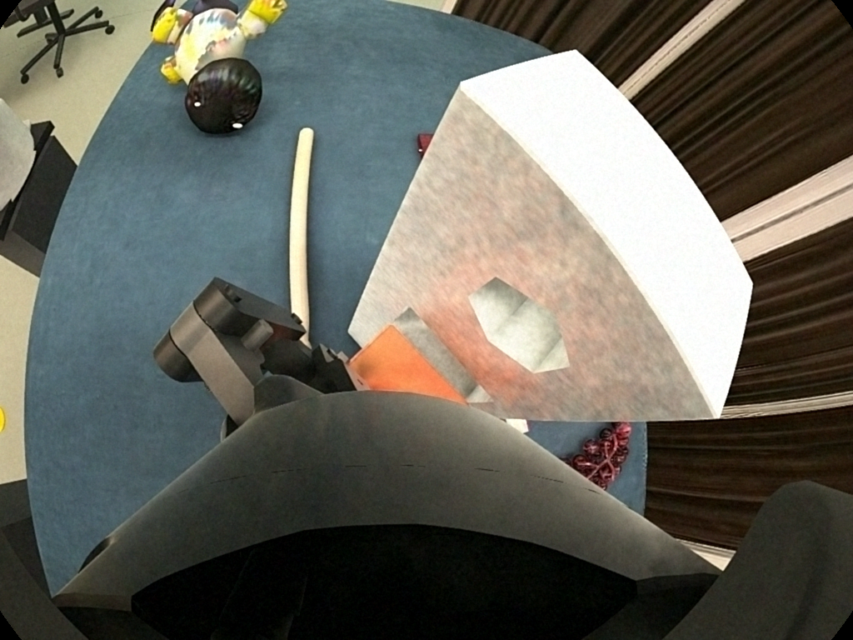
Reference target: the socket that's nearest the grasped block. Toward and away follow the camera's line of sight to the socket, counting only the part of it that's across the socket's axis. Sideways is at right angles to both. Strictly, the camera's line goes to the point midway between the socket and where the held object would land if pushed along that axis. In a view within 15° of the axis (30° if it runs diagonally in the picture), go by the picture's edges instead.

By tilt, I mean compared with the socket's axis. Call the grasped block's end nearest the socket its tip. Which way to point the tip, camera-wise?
Away from the camera.
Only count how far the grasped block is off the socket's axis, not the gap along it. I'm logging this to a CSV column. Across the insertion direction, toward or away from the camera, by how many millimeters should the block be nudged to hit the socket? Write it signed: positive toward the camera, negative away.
-4.6
